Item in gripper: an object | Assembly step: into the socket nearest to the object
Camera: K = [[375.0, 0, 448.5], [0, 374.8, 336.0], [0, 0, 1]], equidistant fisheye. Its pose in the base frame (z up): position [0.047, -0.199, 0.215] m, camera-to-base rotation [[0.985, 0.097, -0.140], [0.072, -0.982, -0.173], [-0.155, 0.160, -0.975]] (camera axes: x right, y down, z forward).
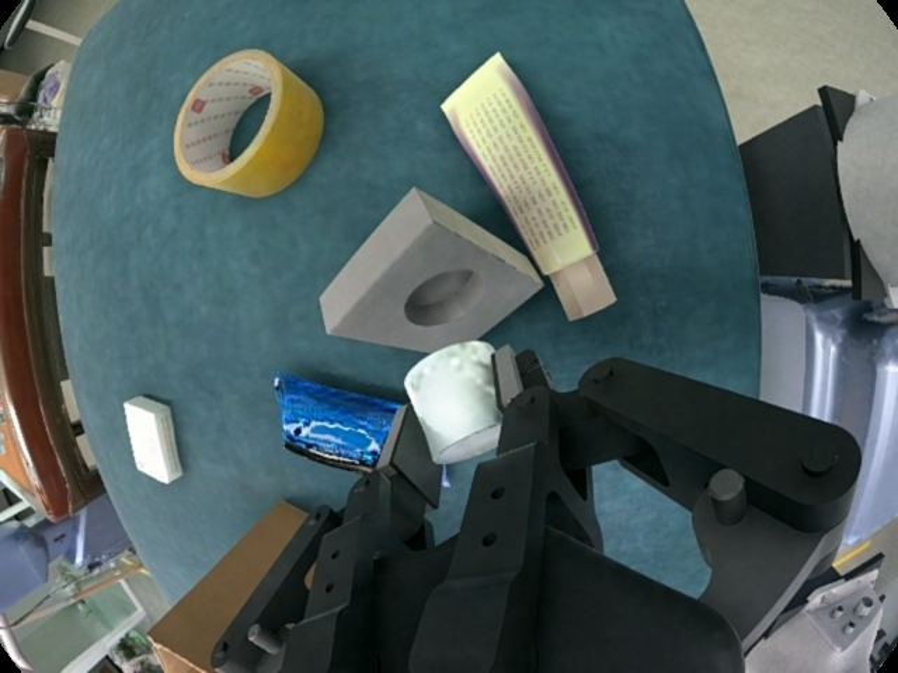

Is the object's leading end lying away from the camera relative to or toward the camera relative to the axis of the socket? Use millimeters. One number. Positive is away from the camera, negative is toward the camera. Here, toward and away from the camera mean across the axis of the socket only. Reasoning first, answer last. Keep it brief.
Leading end at [450, 368], socket at [445, 299]
Gap along the axis ≈ 31.7 mm
Pushed straight in, it lands at [421, 301]
Its miss has a component of 8.0 px toward the camera
Scale that way ≈ 1.38 px/mm
Offset = 8.0 / 1.38 = 5.8 mm
Final answer: -5.8
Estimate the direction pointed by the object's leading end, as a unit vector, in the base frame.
[-0.50, 0.68, -0.55]
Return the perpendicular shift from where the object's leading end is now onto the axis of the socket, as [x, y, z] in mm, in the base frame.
[8.5, 0.9, -6.6]
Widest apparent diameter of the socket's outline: 87 px
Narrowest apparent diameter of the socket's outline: 48 px
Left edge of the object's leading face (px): [406, 387]
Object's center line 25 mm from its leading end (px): [476, 431]
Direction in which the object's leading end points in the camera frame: [-0.36, -0.80, 0.48]
